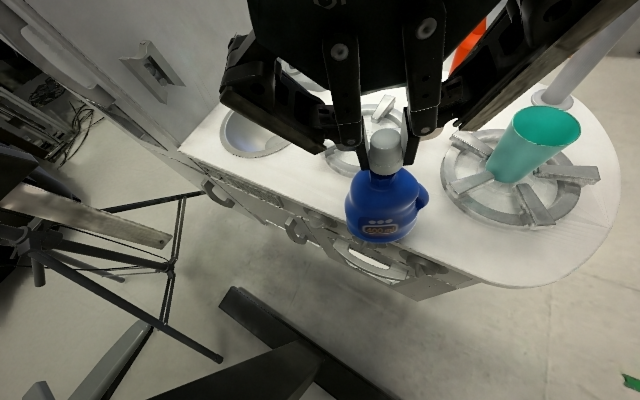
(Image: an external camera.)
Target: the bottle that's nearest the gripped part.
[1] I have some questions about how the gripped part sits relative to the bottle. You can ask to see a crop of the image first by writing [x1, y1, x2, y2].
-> [330, 110, 430, 210]
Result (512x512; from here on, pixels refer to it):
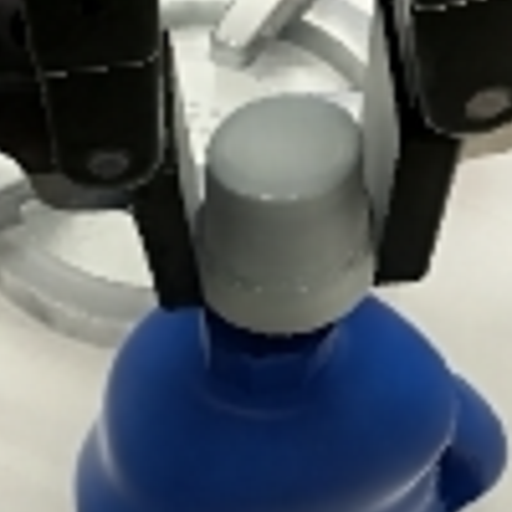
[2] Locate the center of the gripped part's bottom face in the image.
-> (283, 265)
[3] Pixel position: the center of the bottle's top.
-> (267, 310)
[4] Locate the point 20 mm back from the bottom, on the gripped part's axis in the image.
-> (284, 163)
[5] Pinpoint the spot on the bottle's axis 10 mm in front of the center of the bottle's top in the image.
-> (271, 269)
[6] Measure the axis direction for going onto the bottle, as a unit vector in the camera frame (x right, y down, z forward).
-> [0.19, 0.46, 0.87]
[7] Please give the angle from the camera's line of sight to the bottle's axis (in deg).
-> 35°
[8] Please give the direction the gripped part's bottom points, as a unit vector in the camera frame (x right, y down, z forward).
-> [0.24, 0.51, 0.83]
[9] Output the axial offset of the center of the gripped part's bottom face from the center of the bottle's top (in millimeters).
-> 6.5 mm
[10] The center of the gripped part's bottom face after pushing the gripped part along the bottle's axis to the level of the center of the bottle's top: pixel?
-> (281, 291)
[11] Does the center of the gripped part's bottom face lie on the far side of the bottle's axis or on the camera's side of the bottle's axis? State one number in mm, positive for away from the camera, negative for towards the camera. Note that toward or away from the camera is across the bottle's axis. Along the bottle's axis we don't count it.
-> 3.4
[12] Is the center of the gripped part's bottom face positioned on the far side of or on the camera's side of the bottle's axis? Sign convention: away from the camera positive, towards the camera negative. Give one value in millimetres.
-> 3.4
